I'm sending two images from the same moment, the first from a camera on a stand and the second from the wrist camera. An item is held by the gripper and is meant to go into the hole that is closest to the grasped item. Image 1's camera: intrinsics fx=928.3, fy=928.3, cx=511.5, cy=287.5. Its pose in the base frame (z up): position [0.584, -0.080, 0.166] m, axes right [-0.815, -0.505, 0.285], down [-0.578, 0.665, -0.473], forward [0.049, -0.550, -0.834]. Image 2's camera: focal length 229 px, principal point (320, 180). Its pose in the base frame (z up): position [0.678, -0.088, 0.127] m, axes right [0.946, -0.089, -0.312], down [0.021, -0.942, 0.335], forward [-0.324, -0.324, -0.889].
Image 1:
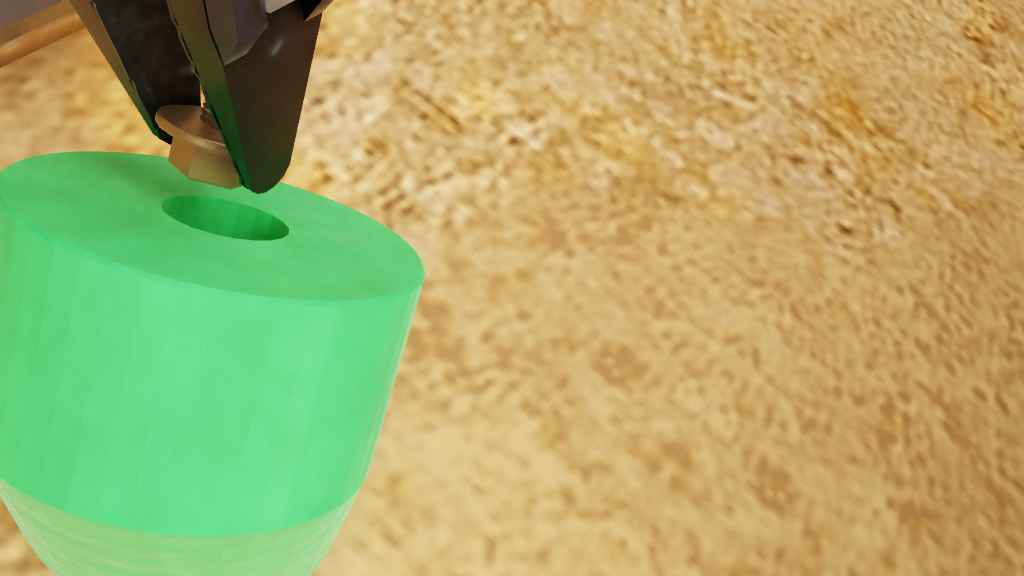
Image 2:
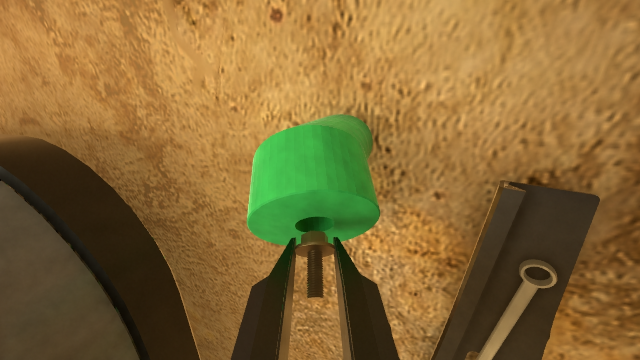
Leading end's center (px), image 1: (210, 174)
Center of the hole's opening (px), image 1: (226, 217)
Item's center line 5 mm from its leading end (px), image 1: (218, 144)
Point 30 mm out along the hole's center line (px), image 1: (265, 38)
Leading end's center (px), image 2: (314, 235)
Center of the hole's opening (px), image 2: (314, 225)
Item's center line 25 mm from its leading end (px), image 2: (315, 291)
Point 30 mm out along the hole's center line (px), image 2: (319, 287)
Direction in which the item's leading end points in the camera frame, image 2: [-0.02, -0.81, 0.58]
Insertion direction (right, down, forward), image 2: [-0.08, -0.82, 0.56]
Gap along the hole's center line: 7.8 mm
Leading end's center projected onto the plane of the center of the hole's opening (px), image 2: (313, 220)
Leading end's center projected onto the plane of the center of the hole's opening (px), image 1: (201, 220)

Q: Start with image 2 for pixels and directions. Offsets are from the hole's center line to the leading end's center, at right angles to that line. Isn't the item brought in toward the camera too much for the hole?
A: Yes

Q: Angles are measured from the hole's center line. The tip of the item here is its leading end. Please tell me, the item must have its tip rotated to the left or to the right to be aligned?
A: To the left.
